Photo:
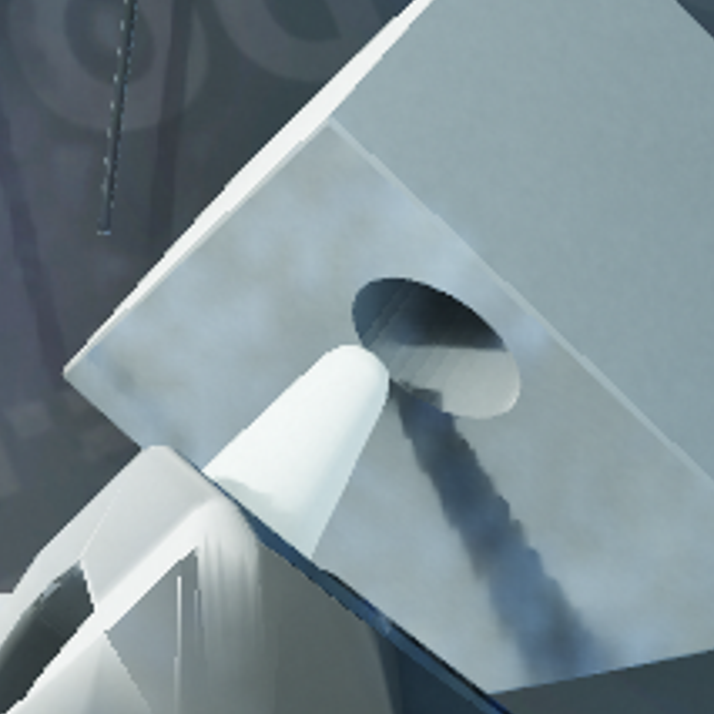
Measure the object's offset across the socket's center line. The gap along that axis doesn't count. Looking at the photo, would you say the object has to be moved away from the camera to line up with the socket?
No

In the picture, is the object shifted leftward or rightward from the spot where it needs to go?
It's shifted leftward.

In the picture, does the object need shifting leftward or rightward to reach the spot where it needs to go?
It needs shifting rightward.
